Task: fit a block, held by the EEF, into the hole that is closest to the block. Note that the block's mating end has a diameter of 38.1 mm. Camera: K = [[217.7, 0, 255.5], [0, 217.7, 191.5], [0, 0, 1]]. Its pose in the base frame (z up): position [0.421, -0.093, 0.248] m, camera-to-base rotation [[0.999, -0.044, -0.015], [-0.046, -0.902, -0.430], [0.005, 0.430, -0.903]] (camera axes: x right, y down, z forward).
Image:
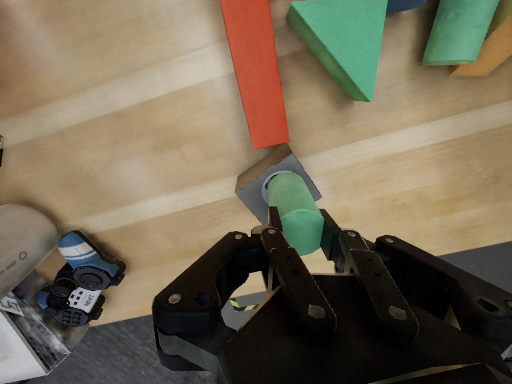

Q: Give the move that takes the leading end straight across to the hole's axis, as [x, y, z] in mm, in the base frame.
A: [-3.0, -2.7, 0.0]
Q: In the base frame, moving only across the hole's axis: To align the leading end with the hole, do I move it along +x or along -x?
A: -x
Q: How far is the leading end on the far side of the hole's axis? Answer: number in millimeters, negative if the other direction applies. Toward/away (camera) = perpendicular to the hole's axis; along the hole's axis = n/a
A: -1.9
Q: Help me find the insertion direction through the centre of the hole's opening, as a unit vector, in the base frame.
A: [0.00, 0.00, -1.00]
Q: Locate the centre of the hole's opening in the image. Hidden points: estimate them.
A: [283, 190]
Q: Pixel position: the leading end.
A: [286, 189]
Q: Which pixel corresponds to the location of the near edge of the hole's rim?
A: [278, 173]
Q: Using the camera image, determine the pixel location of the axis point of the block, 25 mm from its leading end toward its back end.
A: [290, 201]
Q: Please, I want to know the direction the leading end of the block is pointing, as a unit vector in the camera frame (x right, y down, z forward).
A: [0.00, -0.43, 0.90]
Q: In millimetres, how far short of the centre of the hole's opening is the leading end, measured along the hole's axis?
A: 3.5 mm
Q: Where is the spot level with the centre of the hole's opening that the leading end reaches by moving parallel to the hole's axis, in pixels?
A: [286, 188]
